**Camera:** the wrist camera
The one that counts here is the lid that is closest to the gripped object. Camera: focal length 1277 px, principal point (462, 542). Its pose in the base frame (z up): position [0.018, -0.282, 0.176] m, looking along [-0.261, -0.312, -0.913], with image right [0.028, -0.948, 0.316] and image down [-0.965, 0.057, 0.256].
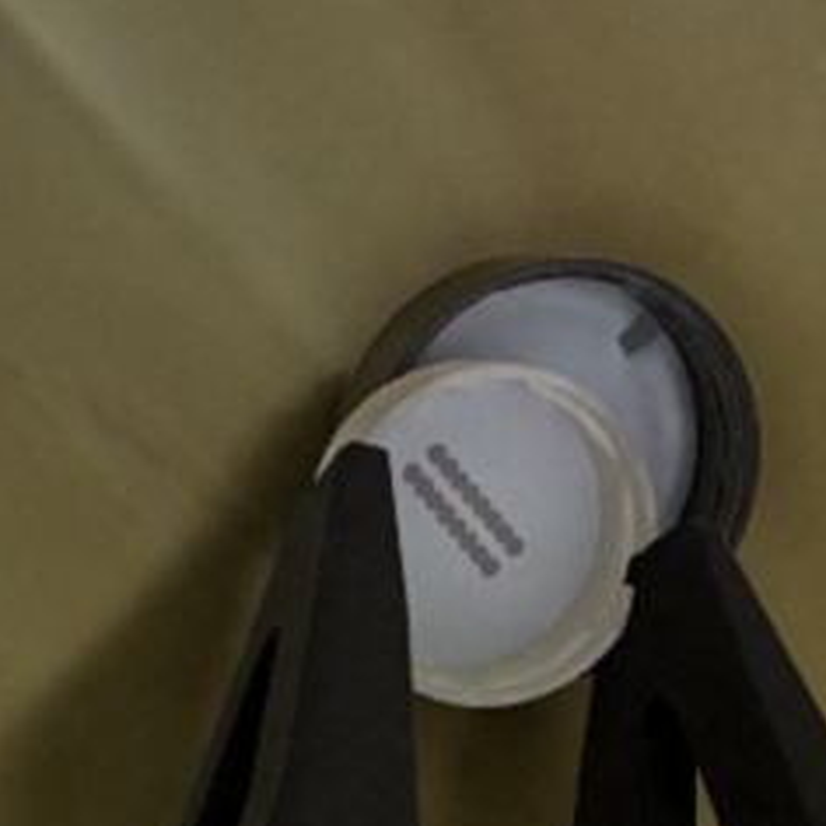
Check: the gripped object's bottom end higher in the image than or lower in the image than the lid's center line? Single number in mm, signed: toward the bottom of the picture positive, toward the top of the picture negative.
+2.3
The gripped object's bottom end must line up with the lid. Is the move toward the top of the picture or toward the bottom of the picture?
Up
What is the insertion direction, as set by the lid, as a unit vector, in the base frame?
[0.00, 0.00, -1.00]
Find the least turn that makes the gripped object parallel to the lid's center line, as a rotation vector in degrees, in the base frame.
[0, -5, 0]
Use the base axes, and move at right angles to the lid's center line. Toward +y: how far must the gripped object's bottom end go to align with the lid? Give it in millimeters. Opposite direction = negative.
-12.8
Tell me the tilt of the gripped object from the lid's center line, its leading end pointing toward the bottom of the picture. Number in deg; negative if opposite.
+5
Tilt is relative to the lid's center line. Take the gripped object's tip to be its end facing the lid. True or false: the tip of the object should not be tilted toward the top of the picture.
False
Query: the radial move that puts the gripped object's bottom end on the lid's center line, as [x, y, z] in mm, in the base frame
[2.7, -12.8, 0.0]
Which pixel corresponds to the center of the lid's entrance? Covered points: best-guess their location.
(571, 478)
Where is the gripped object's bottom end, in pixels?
(461, 519)
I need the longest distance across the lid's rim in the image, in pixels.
412 px
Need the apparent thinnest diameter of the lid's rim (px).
365 px
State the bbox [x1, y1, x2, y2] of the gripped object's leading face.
[305, 360, 606, 673]
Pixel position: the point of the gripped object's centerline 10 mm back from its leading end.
(497, 537)
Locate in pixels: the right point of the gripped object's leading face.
(606, 507)
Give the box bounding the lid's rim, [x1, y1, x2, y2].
[372, 270, 751, 671]
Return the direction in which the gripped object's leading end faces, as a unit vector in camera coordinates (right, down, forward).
[-0.32, -0.18, 0.93]
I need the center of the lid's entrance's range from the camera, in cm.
12.8 cm
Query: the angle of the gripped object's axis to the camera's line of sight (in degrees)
21°
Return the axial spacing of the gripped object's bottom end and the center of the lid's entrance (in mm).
3.6 mm
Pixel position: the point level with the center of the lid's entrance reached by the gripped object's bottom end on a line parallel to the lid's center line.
(449, 511)
